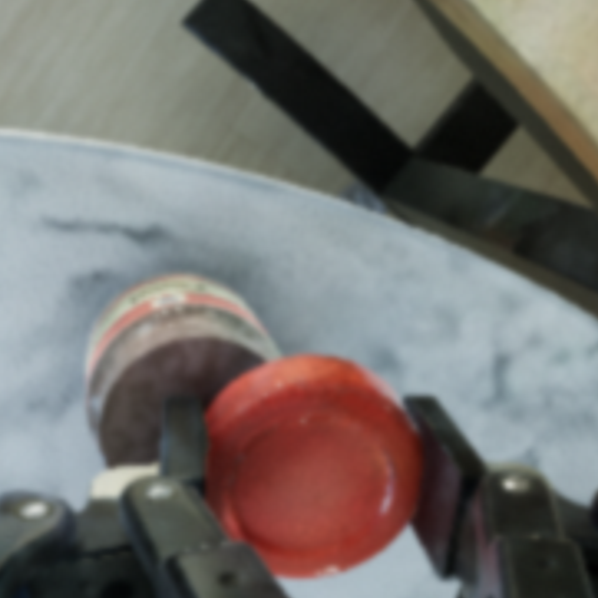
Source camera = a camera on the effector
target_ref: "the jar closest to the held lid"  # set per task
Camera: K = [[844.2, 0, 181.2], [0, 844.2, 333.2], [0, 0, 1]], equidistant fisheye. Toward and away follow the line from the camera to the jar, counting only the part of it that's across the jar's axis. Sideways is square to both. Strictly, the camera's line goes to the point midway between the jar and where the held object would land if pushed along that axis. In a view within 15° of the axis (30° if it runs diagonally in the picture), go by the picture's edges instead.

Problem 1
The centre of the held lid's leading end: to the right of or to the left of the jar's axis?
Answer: Right
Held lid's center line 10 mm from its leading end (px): (310, 482)
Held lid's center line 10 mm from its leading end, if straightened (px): (317, 477)
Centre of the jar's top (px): (197, 431)
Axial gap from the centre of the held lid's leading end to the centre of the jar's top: 7 mm
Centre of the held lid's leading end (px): (304, 455)

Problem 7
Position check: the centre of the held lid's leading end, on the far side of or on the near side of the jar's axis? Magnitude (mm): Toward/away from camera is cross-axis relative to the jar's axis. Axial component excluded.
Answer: Far side, 11 mm

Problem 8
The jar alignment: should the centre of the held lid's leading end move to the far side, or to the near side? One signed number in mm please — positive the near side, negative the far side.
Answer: 11
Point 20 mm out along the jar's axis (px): (211, 475)
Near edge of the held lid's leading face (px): (264, 363)
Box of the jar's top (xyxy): [98, 337, 294, 517]
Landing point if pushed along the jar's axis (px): (295, 440)
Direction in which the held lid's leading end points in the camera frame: [0.00, -0.38, 0.92]
